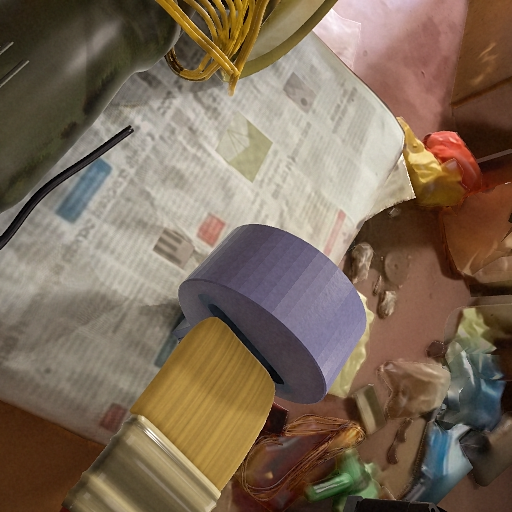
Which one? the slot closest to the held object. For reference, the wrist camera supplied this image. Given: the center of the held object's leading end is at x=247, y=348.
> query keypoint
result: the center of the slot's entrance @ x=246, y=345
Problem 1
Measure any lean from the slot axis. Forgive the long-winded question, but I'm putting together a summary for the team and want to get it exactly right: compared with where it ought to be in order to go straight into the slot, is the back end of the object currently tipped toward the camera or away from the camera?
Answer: Toward

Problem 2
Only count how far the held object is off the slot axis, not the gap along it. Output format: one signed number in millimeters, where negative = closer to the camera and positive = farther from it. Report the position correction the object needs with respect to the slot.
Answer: 5

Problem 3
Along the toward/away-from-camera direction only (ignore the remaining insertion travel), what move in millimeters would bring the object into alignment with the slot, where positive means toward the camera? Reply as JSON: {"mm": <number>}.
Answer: {"mm": -5}

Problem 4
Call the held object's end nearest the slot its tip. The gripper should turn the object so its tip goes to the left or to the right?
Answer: So the tip goes to the right.
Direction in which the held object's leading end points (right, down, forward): [0.50, -0.62, 0.61]
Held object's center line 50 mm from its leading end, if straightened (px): x=183, y=432
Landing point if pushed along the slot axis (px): x=251, y=344
